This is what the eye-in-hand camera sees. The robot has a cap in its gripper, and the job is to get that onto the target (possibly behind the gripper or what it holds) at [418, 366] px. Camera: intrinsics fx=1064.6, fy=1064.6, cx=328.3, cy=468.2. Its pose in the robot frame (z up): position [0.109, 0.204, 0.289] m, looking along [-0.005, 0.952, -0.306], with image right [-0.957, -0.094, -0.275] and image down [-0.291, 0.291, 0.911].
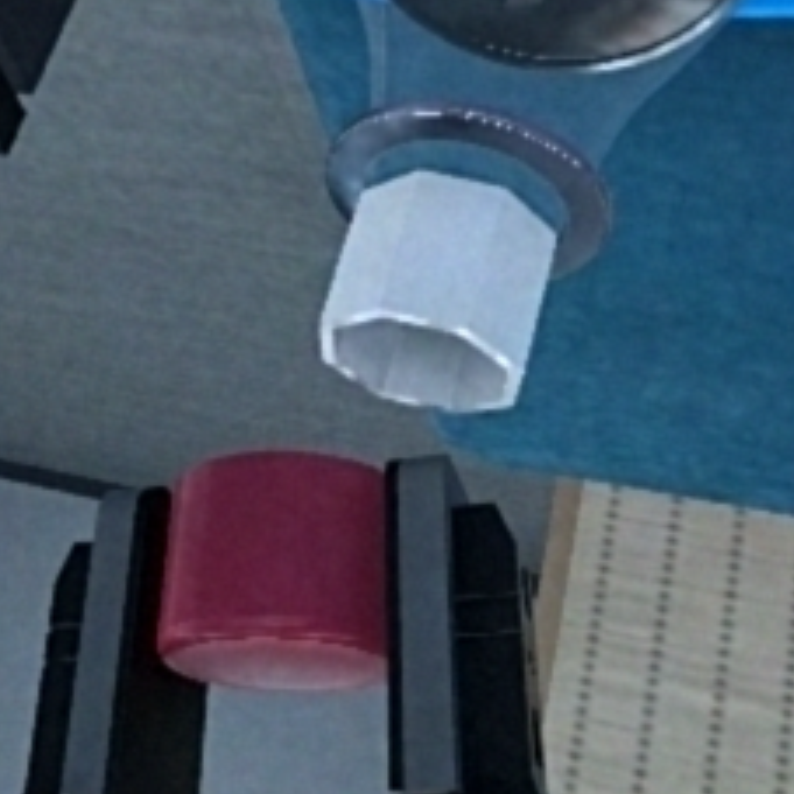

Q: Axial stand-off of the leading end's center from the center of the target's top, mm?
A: 14 mm

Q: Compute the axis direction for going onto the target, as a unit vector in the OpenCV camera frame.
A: [0.28, -0.91, 0.31]

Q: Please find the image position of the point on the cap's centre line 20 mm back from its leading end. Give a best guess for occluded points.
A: (284, 661)

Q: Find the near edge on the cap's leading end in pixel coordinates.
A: (299, 451)

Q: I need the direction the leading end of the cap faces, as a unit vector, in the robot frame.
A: [0.23, 0.13, -0.97]

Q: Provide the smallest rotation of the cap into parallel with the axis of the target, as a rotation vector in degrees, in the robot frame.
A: [-7, 13, 0]

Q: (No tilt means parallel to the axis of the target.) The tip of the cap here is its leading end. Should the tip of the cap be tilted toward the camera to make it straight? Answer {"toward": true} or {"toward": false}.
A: {"toward": true}

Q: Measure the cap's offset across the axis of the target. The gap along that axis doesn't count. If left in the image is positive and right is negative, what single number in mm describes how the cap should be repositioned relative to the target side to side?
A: -10 mm

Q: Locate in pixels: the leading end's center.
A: (293, 502)

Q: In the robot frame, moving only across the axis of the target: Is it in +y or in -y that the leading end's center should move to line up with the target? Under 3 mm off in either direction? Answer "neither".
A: -y

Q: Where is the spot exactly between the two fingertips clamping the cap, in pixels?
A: (291, 548)

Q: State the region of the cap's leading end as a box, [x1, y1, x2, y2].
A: [173, 450, 412, 544]

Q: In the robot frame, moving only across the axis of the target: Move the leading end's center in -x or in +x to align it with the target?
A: -x

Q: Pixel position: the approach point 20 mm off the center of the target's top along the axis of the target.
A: (371, 532)

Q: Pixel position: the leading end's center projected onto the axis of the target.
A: (385, 483)

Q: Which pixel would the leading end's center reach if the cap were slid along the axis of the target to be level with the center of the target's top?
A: (325, 399)

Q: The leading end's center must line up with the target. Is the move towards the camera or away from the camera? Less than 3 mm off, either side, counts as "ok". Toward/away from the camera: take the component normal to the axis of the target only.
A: Towards

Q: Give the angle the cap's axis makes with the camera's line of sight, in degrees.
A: 67°

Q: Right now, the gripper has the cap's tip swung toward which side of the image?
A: Left

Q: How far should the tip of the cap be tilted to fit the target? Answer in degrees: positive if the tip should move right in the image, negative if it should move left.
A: +13°
